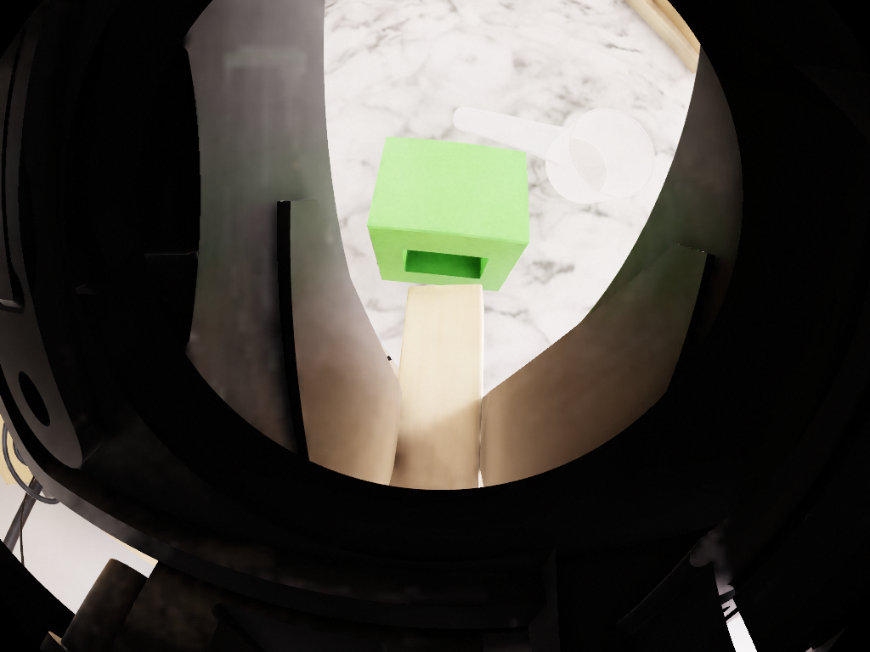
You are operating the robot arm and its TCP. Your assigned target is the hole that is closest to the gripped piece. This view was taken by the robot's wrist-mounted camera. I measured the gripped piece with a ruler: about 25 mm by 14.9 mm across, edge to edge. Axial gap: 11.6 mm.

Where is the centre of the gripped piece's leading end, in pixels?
[447, 295]

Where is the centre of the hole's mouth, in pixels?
[443, 265]

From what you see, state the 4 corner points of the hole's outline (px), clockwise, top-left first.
[402, 249], [489, 258], [479, 279], [404, 271]

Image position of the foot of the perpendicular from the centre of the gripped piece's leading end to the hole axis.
[441, 295]

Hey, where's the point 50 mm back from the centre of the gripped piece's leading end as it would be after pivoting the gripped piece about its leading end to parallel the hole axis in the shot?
[434, 441]

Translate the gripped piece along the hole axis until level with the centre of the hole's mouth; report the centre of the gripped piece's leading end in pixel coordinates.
[449, 265]

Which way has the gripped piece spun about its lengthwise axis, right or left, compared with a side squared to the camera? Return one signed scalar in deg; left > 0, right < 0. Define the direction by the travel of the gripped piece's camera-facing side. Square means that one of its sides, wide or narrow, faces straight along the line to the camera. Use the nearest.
9

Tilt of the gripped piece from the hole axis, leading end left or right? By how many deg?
Left, 1 degree

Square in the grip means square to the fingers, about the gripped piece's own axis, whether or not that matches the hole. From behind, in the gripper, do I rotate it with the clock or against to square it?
with

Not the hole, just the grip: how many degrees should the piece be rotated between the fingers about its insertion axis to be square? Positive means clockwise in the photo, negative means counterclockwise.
12°

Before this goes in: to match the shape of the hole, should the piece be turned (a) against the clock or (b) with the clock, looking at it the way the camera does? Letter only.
b

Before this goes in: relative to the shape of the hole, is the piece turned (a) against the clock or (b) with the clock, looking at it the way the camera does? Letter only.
a

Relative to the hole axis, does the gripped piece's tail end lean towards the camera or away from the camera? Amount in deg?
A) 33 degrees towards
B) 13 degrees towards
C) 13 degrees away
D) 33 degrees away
B

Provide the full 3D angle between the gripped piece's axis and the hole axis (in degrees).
13 degrees
